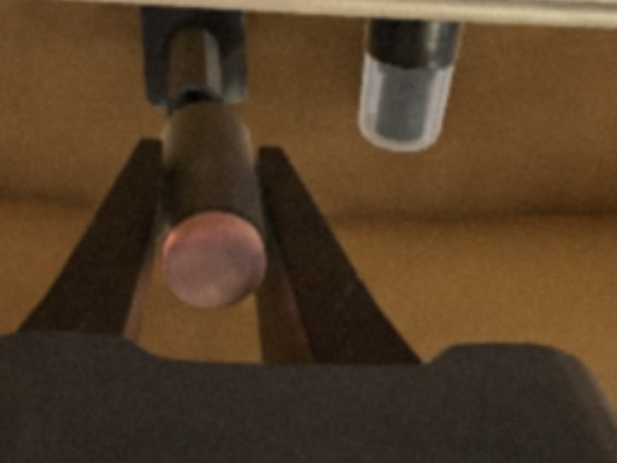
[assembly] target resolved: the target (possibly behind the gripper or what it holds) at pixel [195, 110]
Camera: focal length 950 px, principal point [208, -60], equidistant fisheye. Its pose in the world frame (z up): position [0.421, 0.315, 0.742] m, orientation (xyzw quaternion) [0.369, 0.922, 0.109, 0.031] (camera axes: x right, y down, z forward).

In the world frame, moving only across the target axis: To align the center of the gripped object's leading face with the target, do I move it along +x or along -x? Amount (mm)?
+x, 3.8 mm

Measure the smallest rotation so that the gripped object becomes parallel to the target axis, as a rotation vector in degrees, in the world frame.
[-1, 1, 0]

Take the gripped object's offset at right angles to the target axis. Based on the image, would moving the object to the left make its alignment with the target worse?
No

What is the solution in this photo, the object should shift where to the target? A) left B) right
A

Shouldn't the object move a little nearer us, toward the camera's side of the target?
No

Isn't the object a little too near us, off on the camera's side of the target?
Yes

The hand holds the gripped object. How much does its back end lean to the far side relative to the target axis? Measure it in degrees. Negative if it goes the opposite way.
-1

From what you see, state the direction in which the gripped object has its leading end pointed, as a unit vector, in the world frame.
[0.03, 0.01, -1.00]

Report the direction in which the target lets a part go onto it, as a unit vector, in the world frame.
[0.00, 0.00, -1.00]

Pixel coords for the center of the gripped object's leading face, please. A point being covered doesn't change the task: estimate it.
[205, 142]

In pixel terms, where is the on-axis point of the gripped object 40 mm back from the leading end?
[212, 245]

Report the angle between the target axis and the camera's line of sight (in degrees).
23°

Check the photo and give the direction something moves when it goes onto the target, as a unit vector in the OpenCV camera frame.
[-0.02, -0.22, 0.97]
